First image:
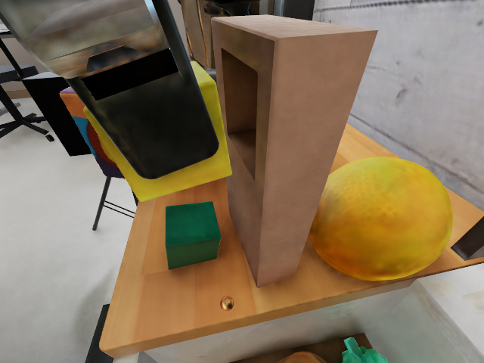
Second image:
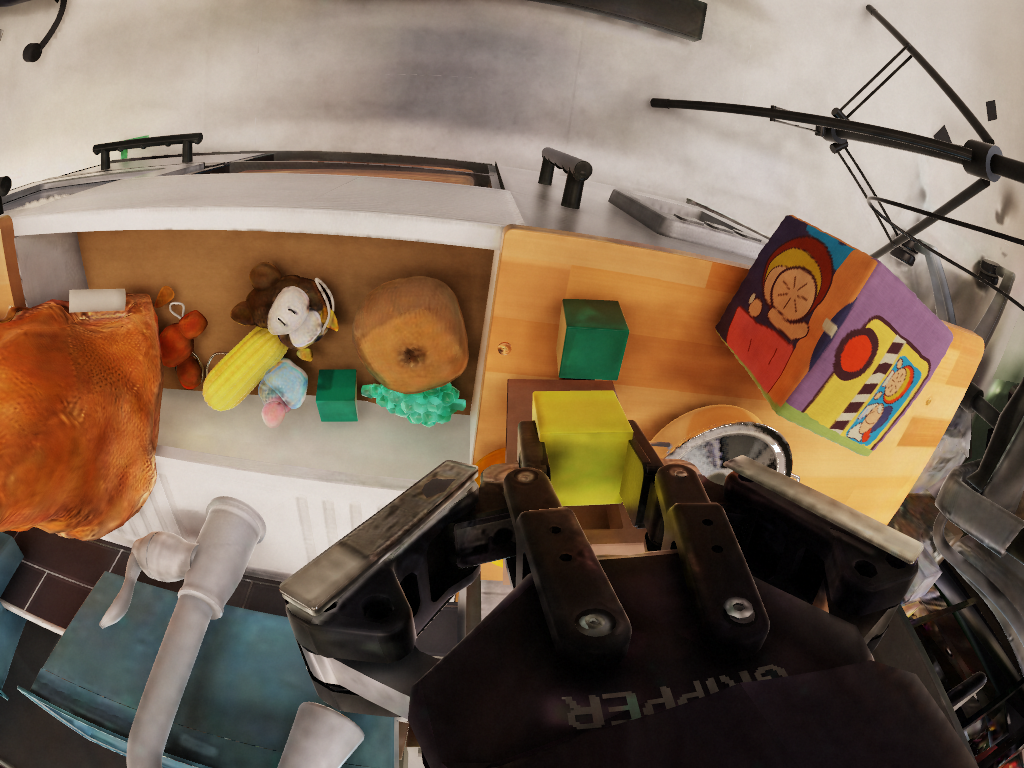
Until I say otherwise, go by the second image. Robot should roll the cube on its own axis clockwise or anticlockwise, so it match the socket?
clockwise
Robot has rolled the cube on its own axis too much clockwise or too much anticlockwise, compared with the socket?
anticlockwise
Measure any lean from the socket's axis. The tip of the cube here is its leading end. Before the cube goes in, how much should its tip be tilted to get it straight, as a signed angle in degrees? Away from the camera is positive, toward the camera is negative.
+4°
